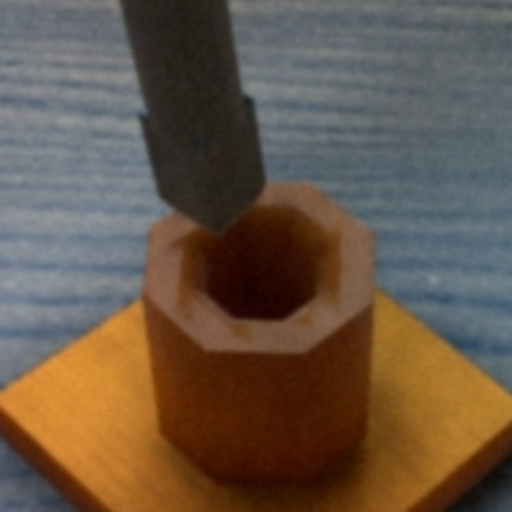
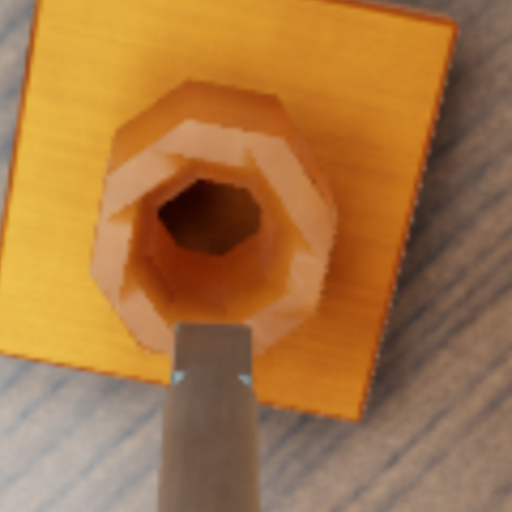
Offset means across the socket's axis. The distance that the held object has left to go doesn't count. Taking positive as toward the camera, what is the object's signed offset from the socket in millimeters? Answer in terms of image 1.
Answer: +5.6 mm
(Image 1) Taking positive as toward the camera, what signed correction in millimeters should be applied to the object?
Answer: -5.6 mm
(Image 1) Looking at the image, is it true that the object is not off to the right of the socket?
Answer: Yes
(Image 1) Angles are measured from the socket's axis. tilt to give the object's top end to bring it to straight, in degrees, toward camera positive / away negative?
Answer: -4°
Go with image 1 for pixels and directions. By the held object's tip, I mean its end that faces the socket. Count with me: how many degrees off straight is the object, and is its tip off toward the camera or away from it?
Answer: 4 degrees, away from the camera.
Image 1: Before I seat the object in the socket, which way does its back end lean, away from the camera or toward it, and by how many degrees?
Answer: Toward the camera, by 4 degrees.
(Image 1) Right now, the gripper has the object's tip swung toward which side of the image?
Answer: Right
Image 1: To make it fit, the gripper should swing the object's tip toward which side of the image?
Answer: Left
